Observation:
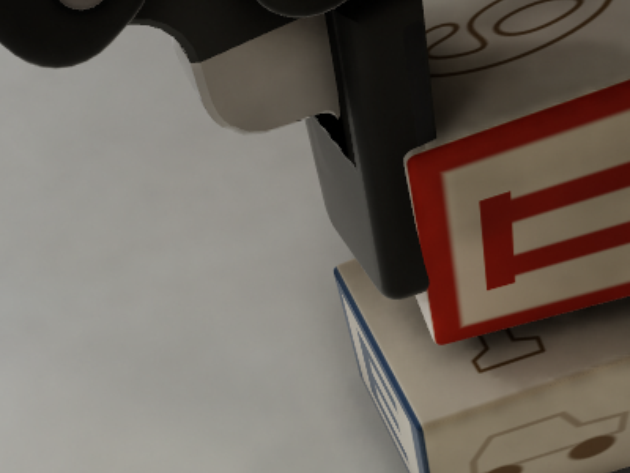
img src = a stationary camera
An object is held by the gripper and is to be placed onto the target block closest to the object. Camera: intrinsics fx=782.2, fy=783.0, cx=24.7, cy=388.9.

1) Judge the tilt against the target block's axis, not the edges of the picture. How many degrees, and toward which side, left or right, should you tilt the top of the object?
2 degrees, right

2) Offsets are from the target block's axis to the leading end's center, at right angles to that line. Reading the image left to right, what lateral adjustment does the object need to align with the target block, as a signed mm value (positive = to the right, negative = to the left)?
-4 mm

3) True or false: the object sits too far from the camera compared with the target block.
True

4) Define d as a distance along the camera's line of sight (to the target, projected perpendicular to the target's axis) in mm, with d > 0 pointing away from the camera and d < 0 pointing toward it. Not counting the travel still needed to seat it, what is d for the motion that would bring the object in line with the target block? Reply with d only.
-9

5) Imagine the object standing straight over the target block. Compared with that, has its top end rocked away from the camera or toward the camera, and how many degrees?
Away from the camera, 5 degrees.

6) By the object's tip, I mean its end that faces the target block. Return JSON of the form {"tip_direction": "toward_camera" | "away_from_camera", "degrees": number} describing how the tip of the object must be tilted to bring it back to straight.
{"tip_direction": "away_from_camera", "degrees": 5}

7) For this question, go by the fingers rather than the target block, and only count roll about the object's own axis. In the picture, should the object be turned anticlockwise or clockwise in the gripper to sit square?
anticlockwise

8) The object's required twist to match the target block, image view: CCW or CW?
CCW

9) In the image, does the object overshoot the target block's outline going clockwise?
Yes.
